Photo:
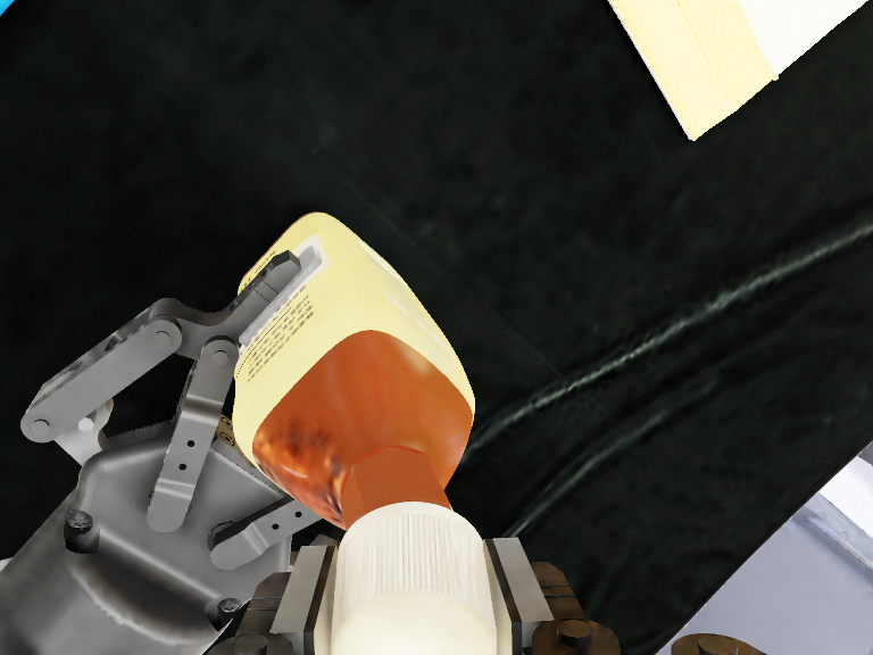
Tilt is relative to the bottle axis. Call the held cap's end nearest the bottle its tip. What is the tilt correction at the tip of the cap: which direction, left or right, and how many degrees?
Left, 12°
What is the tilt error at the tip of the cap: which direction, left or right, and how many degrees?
Right, 12°
